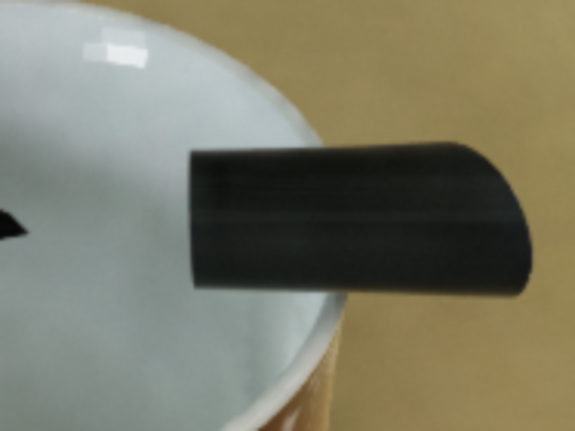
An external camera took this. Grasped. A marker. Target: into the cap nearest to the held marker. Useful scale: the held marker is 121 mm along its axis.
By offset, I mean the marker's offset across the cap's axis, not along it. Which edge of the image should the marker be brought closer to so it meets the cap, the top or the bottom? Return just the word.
top
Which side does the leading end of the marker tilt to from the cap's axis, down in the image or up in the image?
Down
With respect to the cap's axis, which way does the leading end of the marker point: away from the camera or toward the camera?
Away
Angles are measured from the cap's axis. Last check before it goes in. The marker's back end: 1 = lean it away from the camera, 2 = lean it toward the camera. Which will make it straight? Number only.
1
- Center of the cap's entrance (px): (191,219)
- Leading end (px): (30,234)
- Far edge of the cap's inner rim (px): (193,219)
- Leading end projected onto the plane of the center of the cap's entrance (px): (193,231)
